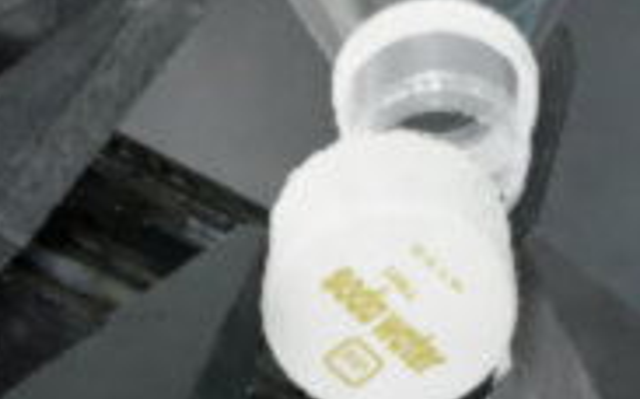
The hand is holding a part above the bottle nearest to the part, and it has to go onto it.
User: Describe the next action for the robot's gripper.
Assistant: Swing the part's back end 9° to the far side, pivoting on its leading end. Shift the part 6.8 mm right and 3.4 mm to the far side. Then slide it straight on.

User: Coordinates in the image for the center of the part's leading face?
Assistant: [390, 234]

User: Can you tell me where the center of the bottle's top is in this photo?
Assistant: [440, 174]

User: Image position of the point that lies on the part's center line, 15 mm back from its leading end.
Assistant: [390, 301]

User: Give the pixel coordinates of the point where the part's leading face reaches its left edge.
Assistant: [269, 238]

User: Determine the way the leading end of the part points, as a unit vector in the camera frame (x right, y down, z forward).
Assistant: [-0.07, -0.38, 0.92]

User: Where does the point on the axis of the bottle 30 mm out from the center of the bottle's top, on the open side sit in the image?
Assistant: [447, 326]

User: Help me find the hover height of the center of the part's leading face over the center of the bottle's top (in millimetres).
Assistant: 16.8 mm

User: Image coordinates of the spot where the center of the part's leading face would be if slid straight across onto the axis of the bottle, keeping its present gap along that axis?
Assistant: [443, 253]

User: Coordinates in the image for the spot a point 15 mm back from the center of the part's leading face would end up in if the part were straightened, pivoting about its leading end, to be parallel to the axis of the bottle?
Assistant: [389, 317]

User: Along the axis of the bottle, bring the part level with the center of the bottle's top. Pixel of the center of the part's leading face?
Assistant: [390, 156]

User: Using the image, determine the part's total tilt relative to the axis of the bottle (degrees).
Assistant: 9°
